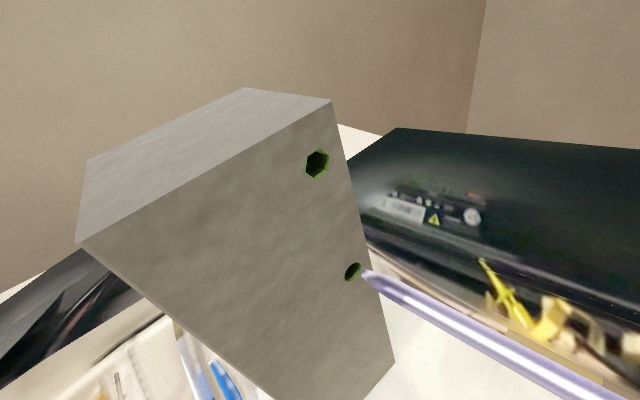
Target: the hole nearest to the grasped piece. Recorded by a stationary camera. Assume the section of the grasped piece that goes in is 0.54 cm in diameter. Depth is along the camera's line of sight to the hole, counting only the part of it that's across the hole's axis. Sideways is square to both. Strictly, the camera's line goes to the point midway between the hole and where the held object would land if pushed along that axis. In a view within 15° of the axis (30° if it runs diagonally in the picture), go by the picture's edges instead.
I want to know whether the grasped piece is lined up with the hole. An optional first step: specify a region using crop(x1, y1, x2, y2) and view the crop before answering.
crop(320, 200, 480, 360)
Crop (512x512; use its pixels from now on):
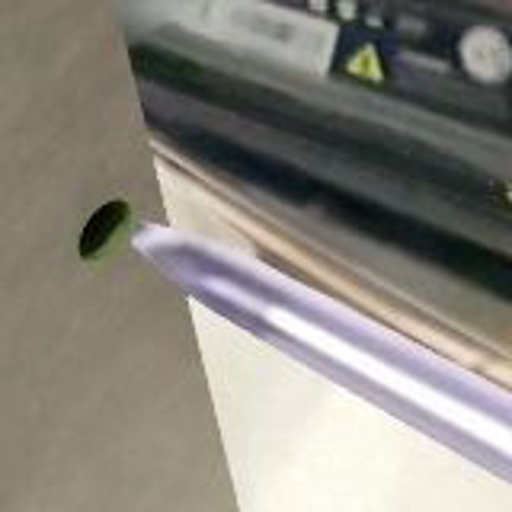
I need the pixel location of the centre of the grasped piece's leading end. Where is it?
(138, 232)
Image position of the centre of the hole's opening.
(105, 230)
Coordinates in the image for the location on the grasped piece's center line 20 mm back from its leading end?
(374, 361)
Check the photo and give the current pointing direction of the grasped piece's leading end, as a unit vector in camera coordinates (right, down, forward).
[-0.77, -0.32, 0.55]
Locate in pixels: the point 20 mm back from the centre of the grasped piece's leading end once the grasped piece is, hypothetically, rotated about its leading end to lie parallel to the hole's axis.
(344, 395)
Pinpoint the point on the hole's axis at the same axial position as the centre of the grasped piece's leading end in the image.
(145, 263)
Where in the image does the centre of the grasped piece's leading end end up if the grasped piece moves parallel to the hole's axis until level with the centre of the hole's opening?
(96, 199)
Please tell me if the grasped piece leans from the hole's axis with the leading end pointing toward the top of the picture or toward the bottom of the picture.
down
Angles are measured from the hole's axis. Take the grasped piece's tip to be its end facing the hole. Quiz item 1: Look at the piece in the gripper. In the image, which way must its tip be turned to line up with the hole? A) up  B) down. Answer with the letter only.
A
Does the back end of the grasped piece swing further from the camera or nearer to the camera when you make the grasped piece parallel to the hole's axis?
nearer
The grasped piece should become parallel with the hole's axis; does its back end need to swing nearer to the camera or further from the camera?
nearer
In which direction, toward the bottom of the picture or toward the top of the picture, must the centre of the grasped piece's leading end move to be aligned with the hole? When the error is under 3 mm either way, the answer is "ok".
ok
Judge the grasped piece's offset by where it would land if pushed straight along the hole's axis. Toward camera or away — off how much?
4 mm toward the camera.
